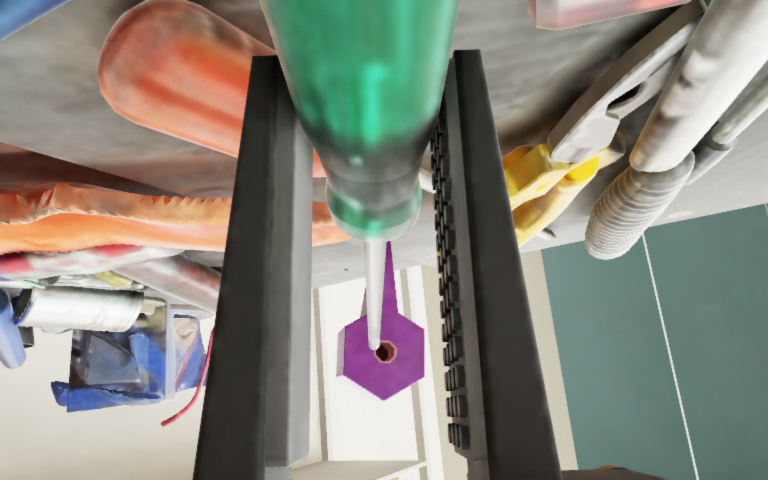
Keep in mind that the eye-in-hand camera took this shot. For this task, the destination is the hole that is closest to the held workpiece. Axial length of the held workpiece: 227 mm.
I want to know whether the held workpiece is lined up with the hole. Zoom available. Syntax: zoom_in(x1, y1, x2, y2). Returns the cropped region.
zoom_in(330, 300, 430, 400)
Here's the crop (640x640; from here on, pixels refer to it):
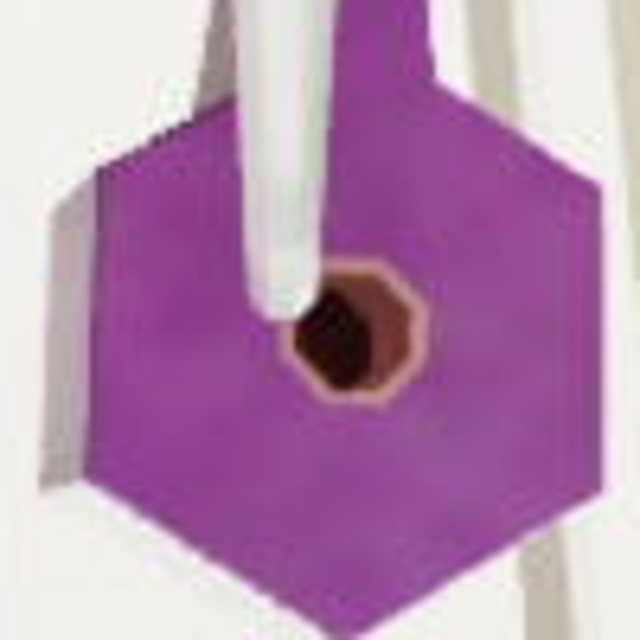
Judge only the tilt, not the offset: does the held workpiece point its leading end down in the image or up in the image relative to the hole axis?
down
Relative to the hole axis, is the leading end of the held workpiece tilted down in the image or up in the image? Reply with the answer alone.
down
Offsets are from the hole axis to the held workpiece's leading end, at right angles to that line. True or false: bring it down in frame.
True
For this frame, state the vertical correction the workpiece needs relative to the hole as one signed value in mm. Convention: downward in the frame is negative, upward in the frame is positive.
-1.9 mm
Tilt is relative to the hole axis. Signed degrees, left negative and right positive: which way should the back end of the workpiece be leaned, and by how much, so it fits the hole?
+11°
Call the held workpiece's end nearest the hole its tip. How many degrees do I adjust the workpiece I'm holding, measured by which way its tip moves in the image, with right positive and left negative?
-11°
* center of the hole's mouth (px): (353, 330)
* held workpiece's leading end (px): (282, 291)
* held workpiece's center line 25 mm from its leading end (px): (275, 199)
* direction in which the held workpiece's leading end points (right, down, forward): [0.00, 0.43, 0.90]
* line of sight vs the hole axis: 12°
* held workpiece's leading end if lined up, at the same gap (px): (385, 318)
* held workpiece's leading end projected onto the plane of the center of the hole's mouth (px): (255, 304)
